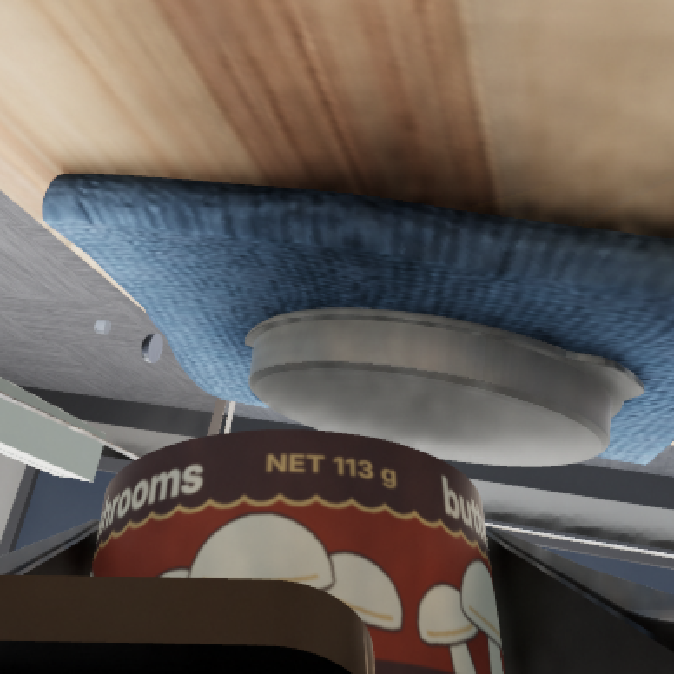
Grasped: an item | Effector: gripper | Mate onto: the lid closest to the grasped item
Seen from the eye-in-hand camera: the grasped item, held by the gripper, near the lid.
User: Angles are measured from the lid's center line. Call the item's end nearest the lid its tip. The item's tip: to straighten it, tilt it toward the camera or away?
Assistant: Toward, by 14°.
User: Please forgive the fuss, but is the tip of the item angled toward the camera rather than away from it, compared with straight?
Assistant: No
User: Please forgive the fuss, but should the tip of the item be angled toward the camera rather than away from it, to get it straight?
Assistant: Yes
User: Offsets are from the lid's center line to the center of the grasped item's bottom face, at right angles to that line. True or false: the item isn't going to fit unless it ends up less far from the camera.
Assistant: True
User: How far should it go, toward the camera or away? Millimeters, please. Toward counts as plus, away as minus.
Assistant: +7 mm
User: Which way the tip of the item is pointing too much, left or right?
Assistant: It points too much to the left.
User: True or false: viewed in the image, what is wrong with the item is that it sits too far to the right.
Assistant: False
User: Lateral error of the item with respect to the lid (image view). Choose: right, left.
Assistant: Left
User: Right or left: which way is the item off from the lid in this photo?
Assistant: It's off to the left.
